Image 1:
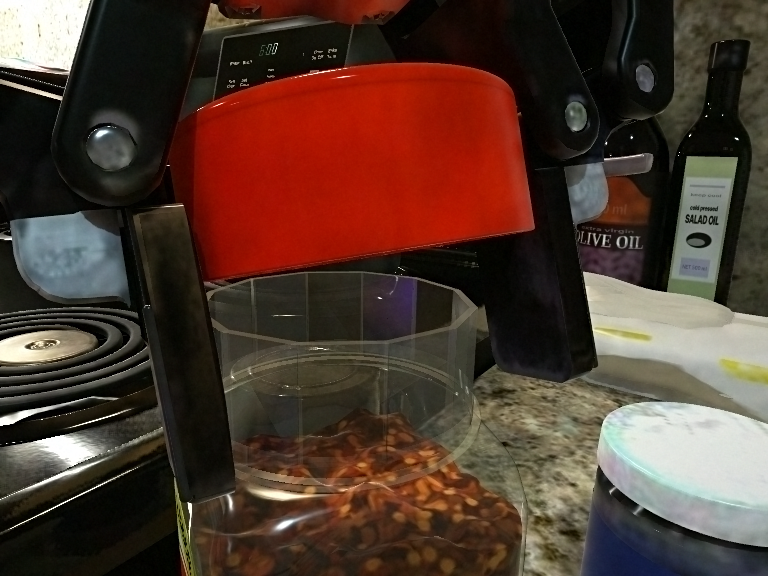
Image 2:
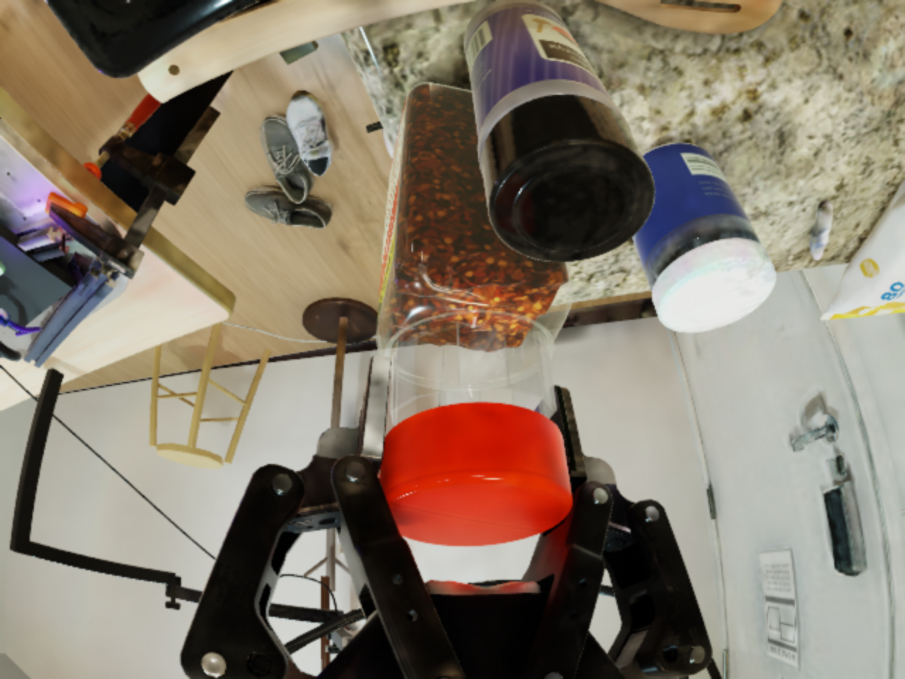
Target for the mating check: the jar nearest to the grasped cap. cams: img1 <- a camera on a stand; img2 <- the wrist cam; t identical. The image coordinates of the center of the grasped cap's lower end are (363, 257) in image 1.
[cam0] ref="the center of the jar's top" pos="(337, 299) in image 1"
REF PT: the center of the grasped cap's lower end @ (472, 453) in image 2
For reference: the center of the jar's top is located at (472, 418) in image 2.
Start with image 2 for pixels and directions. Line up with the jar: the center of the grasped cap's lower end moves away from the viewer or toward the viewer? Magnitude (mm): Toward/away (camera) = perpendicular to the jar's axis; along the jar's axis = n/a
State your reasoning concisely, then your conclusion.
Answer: Image 2: leading end at (472, 453), jar at (472, 418)
Image 1: leading end at (363, 257), jar at (337, 299)
Let g be the gap along the axis, d the offset away from image 2's camera, and s the offset to the right in image 2
s ≈ -0.7 mm
In image 2 it looks 11.0 mm out along the axis: 0.95 g + 0.32 d = 11.0
In image 1 it looks 4.4 mm across the axis (right is positive): 0.64 d + 0.77 s = 4.4
Solving: g = 9.0 mm, d = 7.7 mm
=> Toward, 7.7 mm
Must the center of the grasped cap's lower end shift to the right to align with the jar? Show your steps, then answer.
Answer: Leading end at (472, 453), jar at (472, 418)
Gap along the axis ≈ 9.0 mm
Pushed straight on, it lands at (471, 426)
Its miss has a component of 2.2 px to the left
Scale that way ≈ 3.24 px/mm
Offset = 2.2 / 3.24 = 0.7 mm
=> Yes
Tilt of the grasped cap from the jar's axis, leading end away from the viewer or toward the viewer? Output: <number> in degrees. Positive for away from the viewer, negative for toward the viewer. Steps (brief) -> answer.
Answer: If it were straight, the grasped cap would be seen about 76° from end-on
It's seen about 61° from end-on
Its back end leans 76 - 61 = 15° toward the viewer, so its leading end points away from the viewer
=> +15
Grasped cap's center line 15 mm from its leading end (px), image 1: (349, 168)
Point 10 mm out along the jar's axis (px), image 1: (337, 245)
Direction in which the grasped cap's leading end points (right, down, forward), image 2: [-0.02, -0.72, 0.69]
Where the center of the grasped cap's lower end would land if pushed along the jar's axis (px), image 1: (363, 308)
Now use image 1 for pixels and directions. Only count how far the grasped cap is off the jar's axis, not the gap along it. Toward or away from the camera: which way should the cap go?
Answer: Away from the camera
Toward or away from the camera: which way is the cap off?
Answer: Toward the camera
